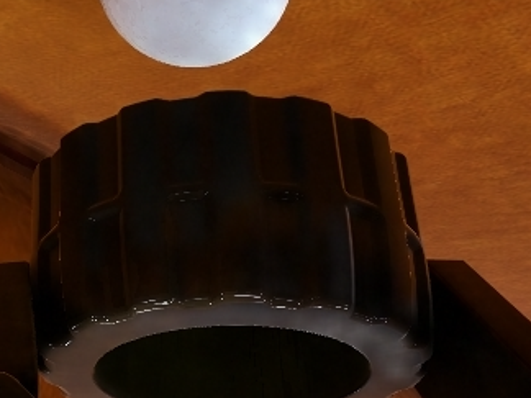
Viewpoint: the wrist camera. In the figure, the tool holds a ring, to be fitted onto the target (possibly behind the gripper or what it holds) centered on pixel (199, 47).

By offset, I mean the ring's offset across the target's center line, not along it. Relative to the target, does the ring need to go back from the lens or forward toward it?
Forward toward the lens, 2.6 mm.
